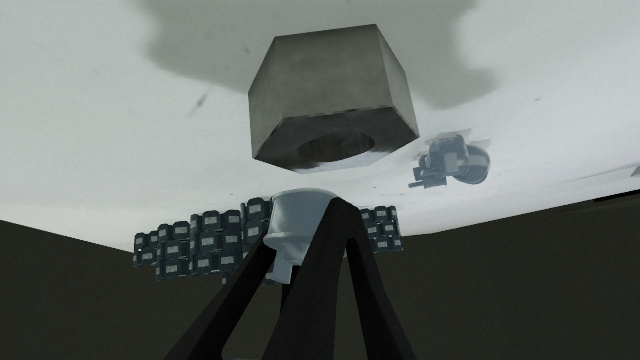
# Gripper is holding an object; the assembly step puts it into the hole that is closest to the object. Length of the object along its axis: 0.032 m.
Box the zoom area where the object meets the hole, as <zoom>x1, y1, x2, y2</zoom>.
<zoom>180, 80, 400, 300</zoom>
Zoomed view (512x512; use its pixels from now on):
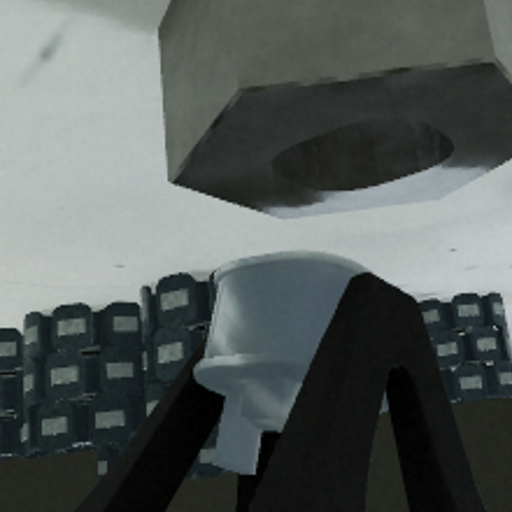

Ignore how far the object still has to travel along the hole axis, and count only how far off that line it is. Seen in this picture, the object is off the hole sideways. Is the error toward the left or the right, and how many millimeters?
Toward the left, 13.8 mm

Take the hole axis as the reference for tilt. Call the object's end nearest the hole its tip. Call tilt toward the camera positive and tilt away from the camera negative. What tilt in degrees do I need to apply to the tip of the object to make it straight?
+13.4°

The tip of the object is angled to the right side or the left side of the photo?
It is angled to the right side.

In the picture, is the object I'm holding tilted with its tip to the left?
No

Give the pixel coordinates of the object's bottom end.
(308, 290)

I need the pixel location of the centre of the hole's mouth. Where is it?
(363, 159)

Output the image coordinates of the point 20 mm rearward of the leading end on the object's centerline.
(292, 396)

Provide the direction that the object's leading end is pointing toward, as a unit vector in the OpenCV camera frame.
[0.12, -0.87, 0.47]

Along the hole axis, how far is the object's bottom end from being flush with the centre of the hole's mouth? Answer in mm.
24.8 mm

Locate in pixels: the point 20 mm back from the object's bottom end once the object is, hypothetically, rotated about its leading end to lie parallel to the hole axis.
(320, 400)

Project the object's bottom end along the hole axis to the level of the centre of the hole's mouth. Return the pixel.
(293, 166)
